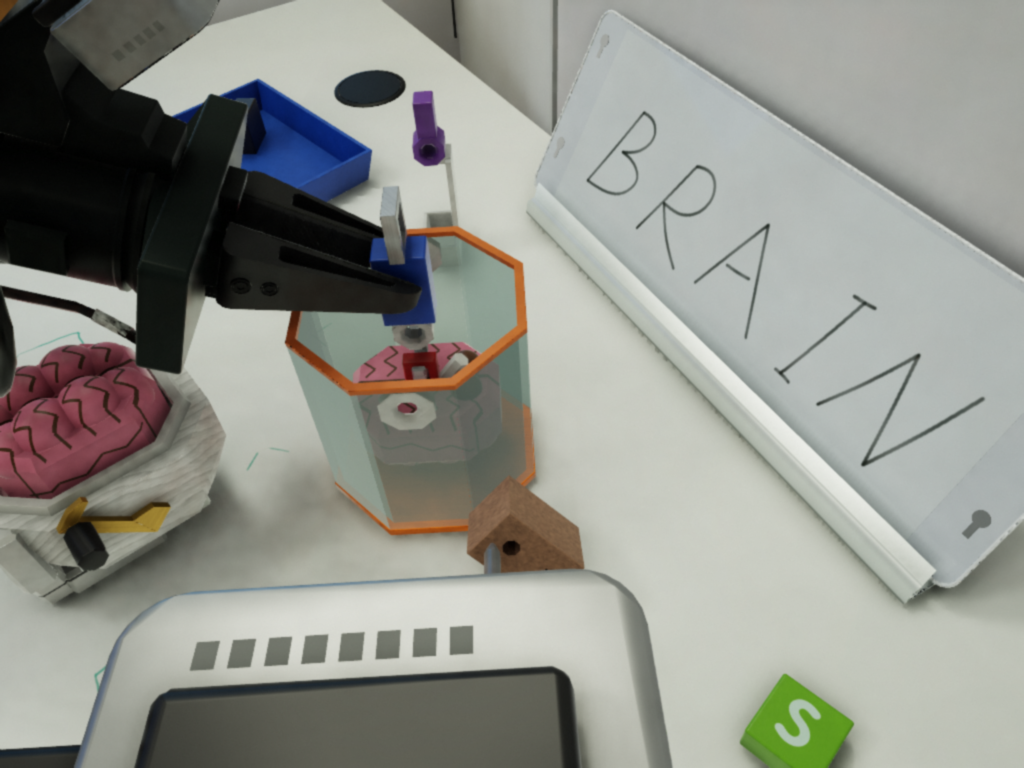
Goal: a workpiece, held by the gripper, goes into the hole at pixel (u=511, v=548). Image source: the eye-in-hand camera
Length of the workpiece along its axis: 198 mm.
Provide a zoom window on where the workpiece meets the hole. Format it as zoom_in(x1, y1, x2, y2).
zoom_in(460, 480, 580, 600)
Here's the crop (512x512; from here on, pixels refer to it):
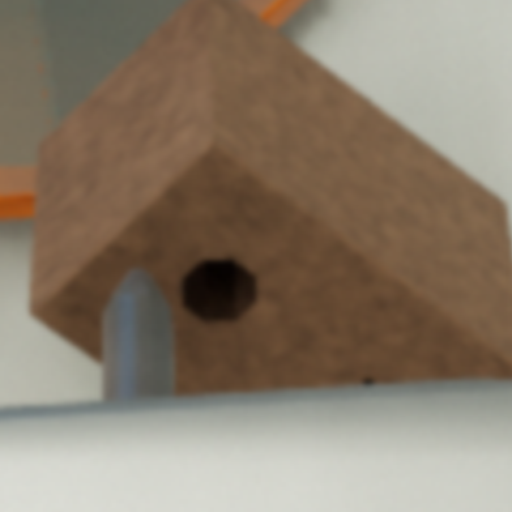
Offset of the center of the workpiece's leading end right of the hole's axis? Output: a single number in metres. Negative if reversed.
-0.007
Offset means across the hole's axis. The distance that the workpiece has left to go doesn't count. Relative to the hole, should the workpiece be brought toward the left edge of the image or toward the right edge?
It should be brought toward the right edge.
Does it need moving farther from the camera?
Yes.
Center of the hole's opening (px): (219, 290)
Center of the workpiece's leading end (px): (137, 276)
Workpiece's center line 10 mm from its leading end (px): (138, 341)
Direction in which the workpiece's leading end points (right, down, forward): [-0.03, -0.39, 0.92]
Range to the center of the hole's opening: 33.3 cm
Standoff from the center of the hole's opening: 0.009 m
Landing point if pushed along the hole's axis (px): (138, 220)
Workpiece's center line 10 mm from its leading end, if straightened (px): (136, 345)
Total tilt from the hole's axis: 2.5 degrees
